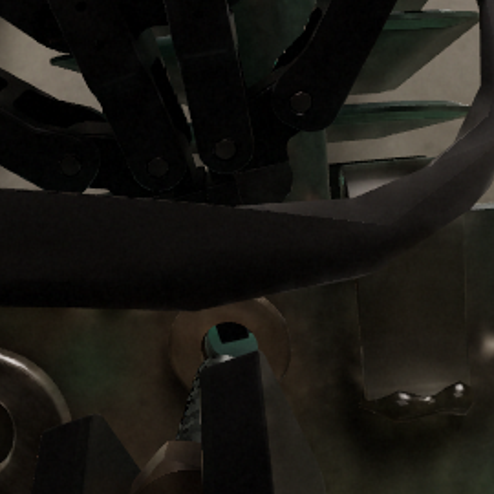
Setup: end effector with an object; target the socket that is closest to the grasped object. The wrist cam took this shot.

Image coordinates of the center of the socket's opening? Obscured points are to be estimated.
(229, 350)
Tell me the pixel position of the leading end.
(223, 381)
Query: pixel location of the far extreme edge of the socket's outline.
(222, 377)
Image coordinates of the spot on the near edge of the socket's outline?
(236, 322)
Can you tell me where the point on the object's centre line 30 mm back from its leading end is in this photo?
(206, 463)
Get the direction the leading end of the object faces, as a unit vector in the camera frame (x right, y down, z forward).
[0.02, -0.39, 0.92]
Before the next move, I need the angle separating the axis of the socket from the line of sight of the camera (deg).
16°
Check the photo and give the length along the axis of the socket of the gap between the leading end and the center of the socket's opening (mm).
31.4 mm
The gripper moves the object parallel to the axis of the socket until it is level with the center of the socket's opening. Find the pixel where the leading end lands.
(236, 330)
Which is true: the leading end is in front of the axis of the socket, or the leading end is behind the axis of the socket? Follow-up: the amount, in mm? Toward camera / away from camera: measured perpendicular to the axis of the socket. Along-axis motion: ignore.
In front, 4.1 mm
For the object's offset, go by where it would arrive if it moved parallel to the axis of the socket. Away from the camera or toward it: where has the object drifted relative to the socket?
Toward it
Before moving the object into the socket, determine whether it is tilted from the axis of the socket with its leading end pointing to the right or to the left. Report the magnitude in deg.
Left, 1°
